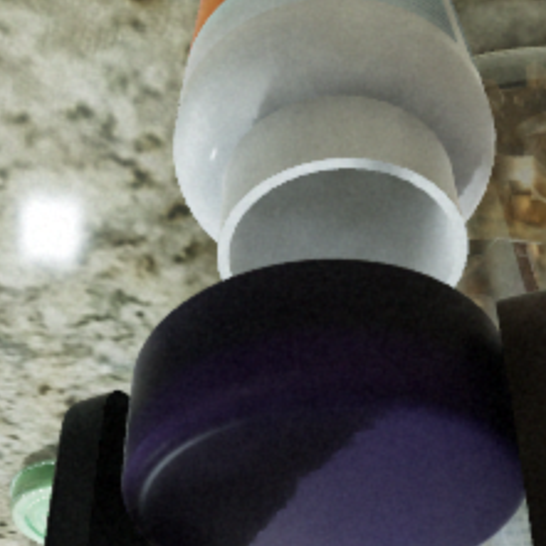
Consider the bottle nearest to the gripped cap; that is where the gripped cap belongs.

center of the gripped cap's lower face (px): (321, 392)
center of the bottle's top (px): (343, 259)
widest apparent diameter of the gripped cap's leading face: 375 px
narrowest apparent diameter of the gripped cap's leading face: 231 px
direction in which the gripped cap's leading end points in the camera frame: [-0.09, -0.81, 0.59]
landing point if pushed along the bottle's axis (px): (314, 220)
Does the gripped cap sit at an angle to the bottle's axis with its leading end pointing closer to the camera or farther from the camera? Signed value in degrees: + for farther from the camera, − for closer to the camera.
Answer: 0
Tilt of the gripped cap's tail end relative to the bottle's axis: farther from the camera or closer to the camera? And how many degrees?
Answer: 0°
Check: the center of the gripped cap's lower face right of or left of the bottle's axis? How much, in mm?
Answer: left, 3.5 mm
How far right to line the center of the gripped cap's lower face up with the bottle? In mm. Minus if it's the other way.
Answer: 3.5
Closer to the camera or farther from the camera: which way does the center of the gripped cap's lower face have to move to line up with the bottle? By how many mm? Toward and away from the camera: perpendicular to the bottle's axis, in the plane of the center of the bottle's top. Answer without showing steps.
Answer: farther, 7.3 mm
